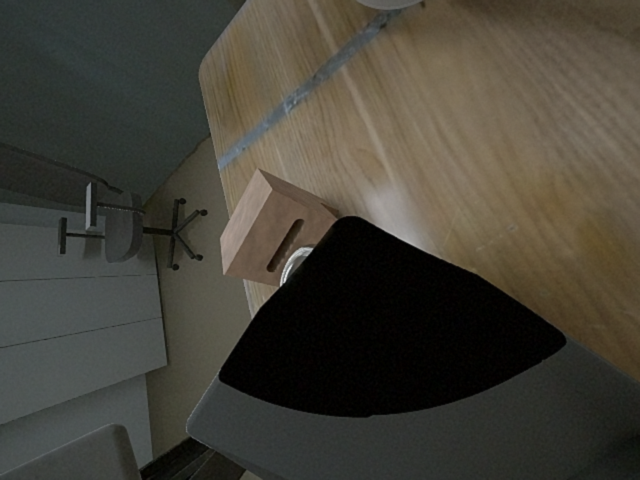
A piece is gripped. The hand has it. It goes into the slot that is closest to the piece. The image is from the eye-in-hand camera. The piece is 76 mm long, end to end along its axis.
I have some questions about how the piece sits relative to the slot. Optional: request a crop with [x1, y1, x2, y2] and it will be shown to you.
[230, 180, 340, 290]
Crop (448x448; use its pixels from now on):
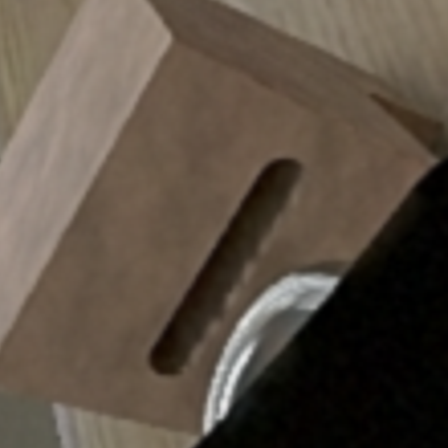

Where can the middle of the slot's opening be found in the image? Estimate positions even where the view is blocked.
(226, 271)

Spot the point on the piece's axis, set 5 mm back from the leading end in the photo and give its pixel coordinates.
(266, 342)

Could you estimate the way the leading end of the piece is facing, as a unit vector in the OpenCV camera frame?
[-0.47, -0.56, 0.68]

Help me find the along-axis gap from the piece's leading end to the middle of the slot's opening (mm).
19.3 mm

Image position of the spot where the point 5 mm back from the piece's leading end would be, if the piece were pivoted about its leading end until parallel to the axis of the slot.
(263, 340)

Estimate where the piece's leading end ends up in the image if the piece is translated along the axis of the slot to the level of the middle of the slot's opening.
(216, 251)

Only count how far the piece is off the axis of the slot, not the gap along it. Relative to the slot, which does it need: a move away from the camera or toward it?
away

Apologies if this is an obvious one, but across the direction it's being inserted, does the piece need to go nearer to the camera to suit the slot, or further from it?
further

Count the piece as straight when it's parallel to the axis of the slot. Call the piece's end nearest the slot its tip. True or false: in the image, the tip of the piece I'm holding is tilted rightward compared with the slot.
False

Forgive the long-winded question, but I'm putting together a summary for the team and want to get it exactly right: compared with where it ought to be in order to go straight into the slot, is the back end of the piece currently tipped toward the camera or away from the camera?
Away
